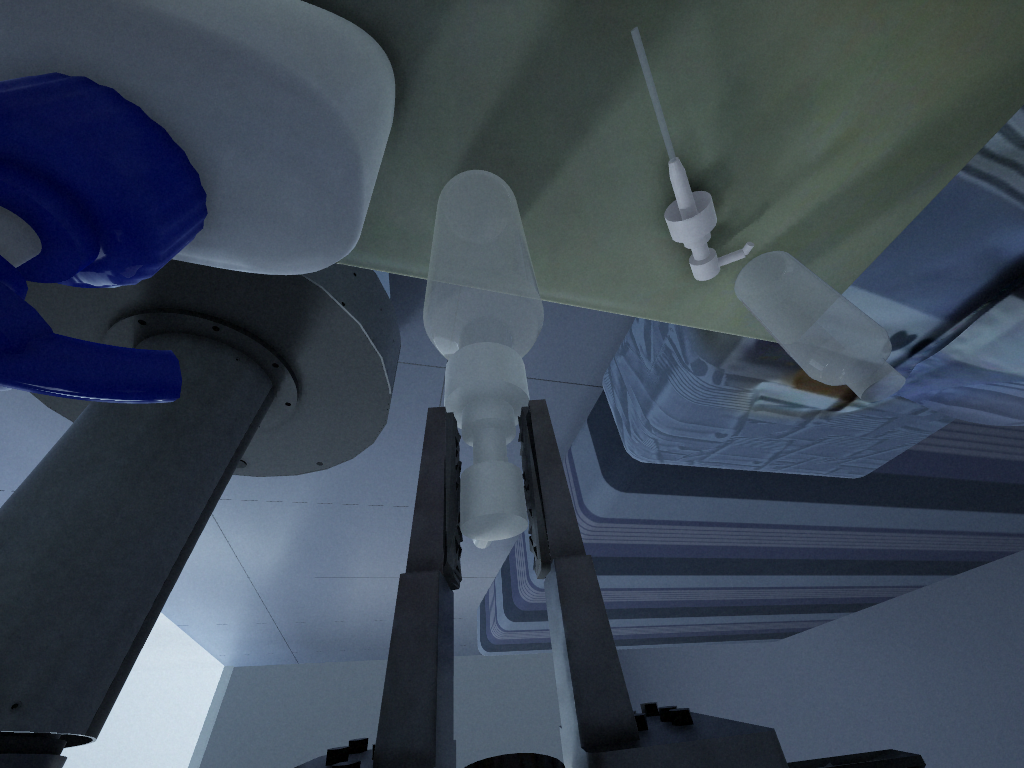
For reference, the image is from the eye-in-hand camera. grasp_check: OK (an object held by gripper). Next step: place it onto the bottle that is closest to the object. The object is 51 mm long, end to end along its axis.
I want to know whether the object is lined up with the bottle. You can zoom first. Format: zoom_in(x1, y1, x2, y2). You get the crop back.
zoom_in(350, 260, 670, 580)
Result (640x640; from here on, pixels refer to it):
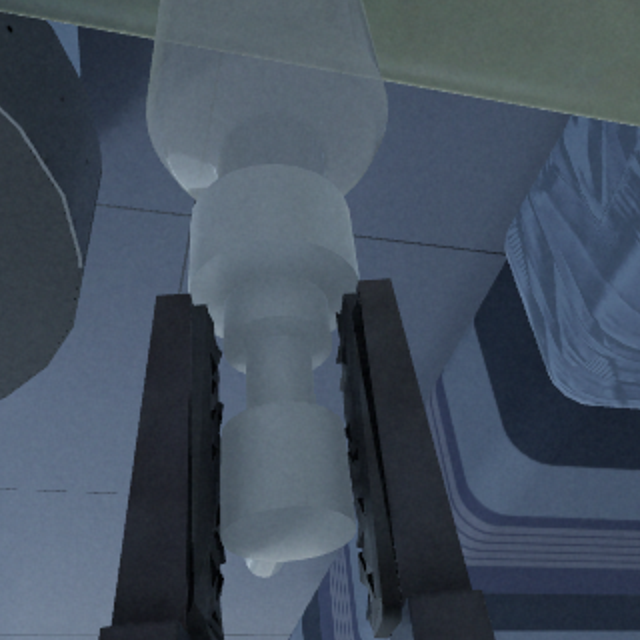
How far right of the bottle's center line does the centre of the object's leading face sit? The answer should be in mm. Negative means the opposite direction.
-0.6
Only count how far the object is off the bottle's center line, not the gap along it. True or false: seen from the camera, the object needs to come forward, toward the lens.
False
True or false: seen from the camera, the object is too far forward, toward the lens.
True
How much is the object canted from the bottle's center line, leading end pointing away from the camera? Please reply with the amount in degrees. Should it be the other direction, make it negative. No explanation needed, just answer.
-5
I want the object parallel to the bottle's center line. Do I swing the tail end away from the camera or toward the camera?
Toward
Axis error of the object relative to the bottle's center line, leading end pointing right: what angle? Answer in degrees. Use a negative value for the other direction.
0
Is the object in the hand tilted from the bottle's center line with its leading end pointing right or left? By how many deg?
0°
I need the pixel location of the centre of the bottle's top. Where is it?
(271, 164)
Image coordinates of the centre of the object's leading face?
(270, 221)
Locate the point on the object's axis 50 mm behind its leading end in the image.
(285, 537)
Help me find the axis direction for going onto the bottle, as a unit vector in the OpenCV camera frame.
[-0.09, -0.70, 0.71]
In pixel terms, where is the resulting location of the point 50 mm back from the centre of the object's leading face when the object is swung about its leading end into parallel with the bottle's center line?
(287, 521)
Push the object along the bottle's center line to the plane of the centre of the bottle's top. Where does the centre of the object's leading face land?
(267, 149)
